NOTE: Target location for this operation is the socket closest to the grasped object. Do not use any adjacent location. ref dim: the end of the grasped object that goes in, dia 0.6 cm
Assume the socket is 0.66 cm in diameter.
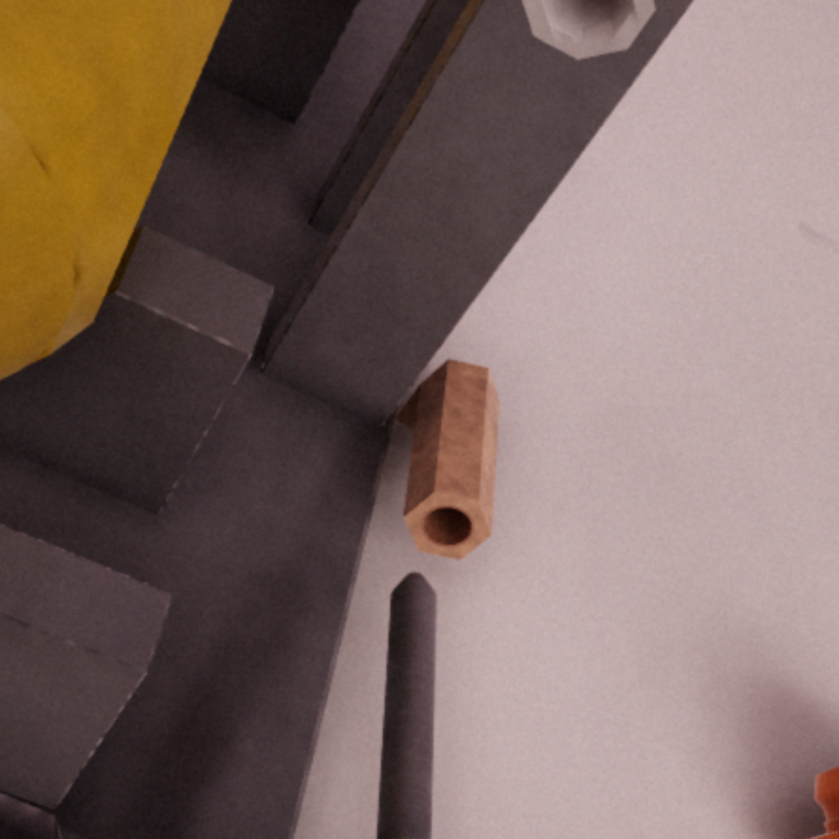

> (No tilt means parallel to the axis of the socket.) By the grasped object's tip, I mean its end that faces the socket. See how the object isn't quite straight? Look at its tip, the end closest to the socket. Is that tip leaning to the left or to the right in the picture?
Left
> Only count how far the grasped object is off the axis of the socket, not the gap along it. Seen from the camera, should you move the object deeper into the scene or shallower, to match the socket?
Deeper
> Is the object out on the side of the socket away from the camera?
No
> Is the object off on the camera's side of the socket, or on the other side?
the camera's side
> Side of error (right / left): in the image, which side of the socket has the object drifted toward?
Left
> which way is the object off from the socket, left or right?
left
